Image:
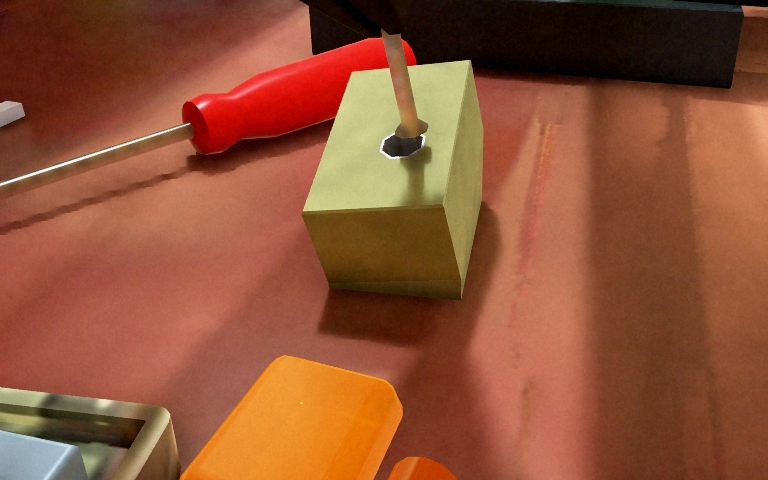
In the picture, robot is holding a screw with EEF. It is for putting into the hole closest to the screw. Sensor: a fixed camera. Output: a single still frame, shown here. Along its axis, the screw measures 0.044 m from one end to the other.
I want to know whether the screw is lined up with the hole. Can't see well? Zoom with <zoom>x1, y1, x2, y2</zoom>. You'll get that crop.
<zoom>340, 10, 550, 220</zoom>
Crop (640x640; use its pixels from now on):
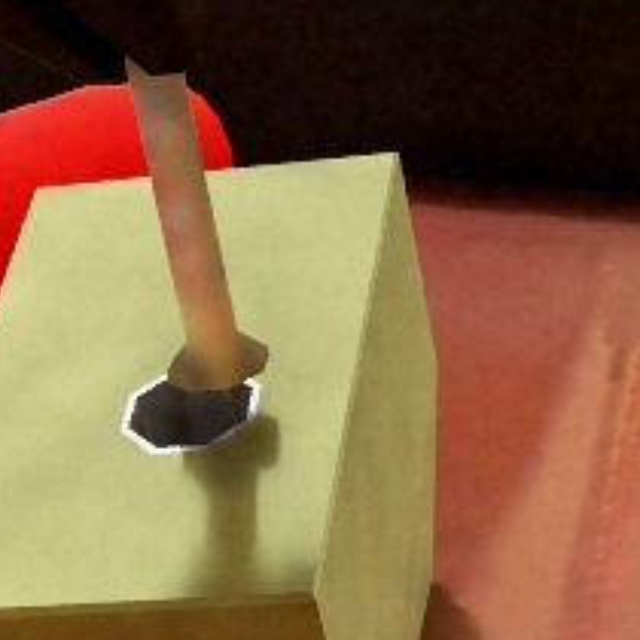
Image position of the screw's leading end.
(221, 379)
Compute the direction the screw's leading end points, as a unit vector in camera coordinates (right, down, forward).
[0.21, 0.85, 0.49]
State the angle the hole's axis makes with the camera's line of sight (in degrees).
54.1
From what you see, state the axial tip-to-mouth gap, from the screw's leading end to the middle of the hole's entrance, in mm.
3.4
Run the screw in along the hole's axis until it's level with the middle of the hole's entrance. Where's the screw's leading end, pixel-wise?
(230, 414)
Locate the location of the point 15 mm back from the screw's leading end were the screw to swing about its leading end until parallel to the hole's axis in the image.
(179, 214)
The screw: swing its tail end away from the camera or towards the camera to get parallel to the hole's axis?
Towards
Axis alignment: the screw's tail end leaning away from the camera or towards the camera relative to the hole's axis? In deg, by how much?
12.9 degrees away
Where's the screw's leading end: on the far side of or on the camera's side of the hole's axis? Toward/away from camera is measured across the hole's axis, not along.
Camera's side
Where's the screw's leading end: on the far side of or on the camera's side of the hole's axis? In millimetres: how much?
2.2 mm to the camera's side
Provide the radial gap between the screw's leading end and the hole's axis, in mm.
3.6
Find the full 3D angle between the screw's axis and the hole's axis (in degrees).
13.1
